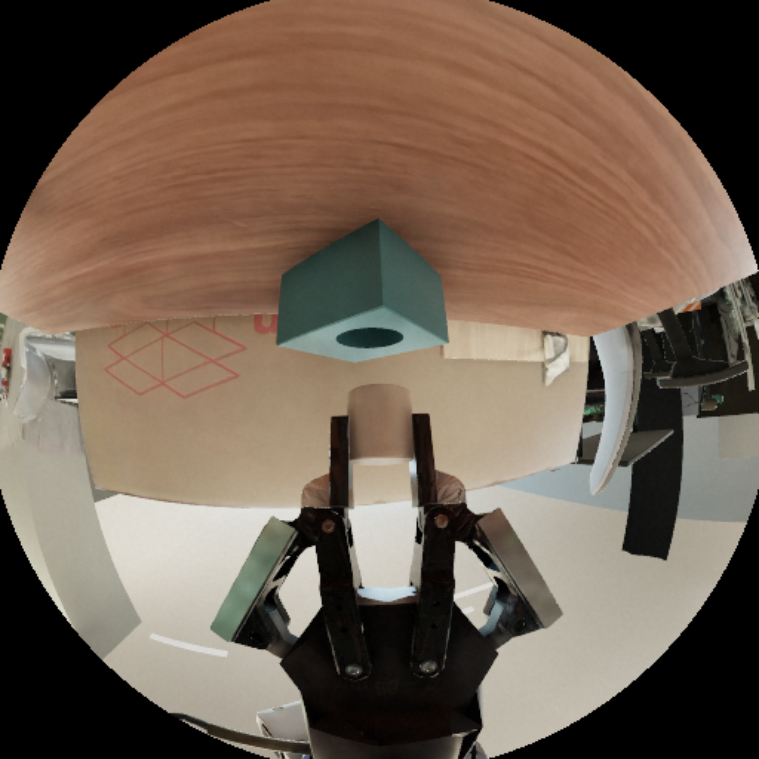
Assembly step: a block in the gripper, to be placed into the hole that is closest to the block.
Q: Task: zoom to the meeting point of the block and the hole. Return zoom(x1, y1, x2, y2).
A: zoom(270, 290, 480, 500)
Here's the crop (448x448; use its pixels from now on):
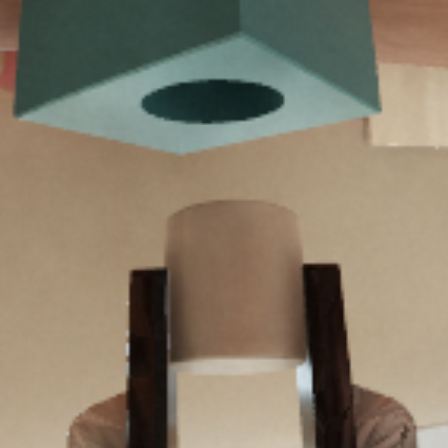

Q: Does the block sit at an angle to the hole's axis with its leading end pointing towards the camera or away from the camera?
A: away
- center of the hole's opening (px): [212, 104]
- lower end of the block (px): [232, 225]
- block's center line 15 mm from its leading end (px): [235, 295]
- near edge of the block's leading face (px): [232, 197]
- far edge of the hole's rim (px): [214, 123]
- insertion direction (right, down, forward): [-0.04, -0.99, 0.15]
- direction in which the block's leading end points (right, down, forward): [-0.03, -0.92, 0.40]

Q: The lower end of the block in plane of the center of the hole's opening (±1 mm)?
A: no
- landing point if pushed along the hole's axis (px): [228, 109]
